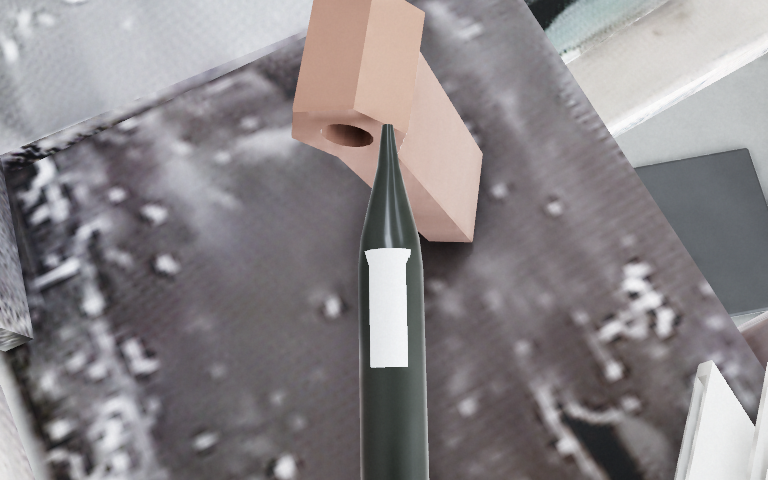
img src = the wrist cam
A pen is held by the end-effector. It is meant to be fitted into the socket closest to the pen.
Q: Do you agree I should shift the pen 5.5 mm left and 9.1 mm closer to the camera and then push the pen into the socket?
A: Not yet. That move goes the wrong way. Tilt the pen's rear end 10 degrees left and 5 degrees closer to the camera, pivoting on its leading end. Move the pen 5.5 mm left and 9.1 mm farther from the camera. Then push it straight in.

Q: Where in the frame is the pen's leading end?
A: [387, 125]

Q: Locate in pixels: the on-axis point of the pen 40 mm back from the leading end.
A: [393, 422]

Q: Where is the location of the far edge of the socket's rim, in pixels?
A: [346, 146]

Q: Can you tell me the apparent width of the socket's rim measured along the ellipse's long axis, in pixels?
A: 54 px

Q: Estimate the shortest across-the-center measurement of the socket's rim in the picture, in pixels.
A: 21 px

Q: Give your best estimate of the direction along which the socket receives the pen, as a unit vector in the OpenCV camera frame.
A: [0.14, -0.95, 0.27]

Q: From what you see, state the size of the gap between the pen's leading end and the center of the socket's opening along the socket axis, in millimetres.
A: 1.4 mm

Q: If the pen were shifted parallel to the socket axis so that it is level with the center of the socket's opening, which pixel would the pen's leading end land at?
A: [388, 116]

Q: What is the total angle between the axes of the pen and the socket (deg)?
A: 11 degrees
